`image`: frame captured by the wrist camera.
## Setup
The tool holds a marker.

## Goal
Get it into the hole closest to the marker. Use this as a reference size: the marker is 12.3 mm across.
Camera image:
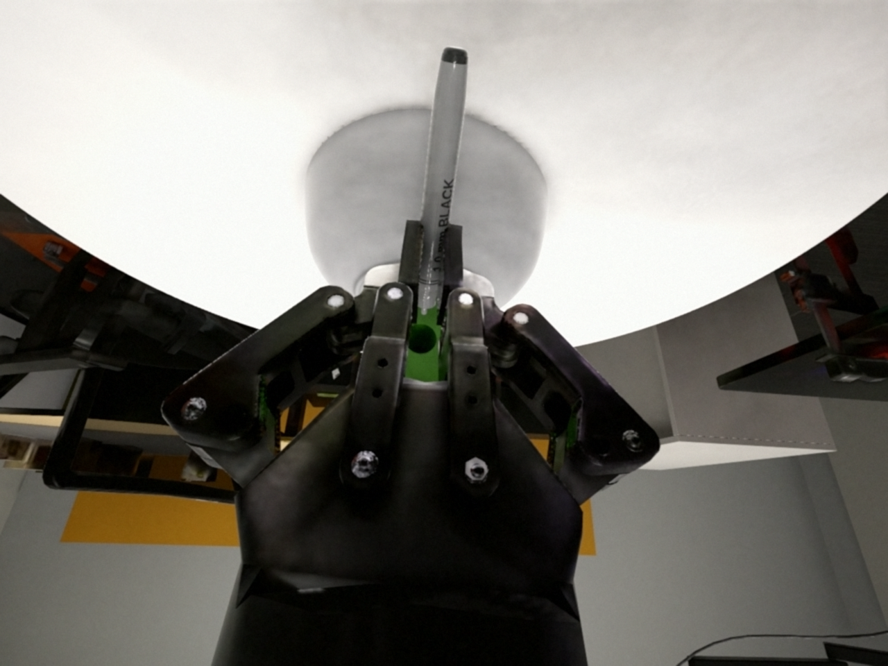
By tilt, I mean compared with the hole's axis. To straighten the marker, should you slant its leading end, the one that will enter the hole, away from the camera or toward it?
away
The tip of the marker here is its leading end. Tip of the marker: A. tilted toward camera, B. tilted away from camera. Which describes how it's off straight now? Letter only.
A
